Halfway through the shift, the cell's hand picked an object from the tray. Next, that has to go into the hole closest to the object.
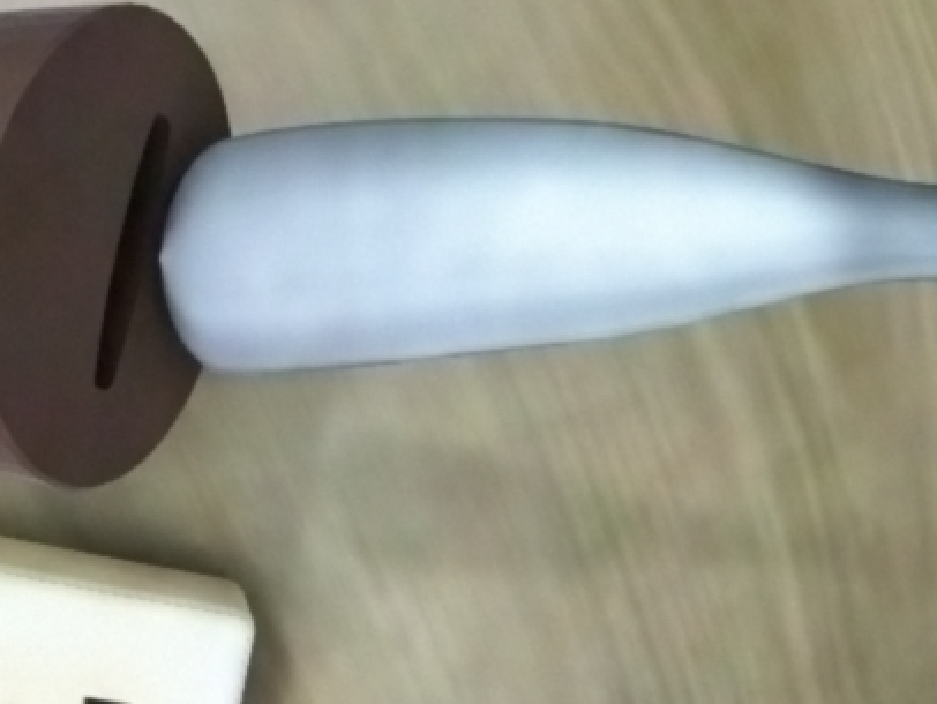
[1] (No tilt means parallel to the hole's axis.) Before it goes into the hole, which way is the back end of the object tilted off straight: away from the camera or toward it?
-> The back end is tilted 4.2° away from the camera.
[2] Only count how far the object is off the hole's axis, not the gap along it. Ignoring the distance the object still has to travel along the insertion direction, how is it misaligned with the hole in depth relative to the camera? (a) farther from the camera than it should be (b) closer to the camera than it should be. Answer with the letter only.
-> a
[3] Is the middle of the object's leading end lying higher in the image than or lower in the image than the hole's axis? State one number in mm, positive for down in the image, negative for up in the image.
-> 0.5
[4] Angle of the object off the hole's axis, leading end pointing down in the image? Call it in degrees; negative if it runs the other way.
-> 11.9
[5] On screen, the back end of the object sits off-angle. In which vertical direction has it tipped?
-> Up
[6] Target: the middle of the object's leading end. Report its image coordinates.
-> (162, 258)
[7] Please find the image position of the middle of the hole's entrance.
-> (133, 250)
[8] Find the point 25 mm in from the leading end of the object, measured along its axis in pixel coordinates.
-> (436, 237)
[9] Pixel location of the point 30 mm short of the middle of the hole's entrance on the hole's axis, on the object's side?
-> (460, 296)
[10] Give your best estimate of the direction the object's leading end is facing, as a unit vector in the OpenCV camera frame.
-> [-0.98, -0.01, 0.20]
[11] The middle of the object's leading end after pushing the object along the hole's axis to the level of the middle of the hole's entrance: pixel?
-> (143, 256)
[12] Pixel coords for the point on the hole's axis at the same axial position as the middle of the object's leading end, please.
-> (153, 252)
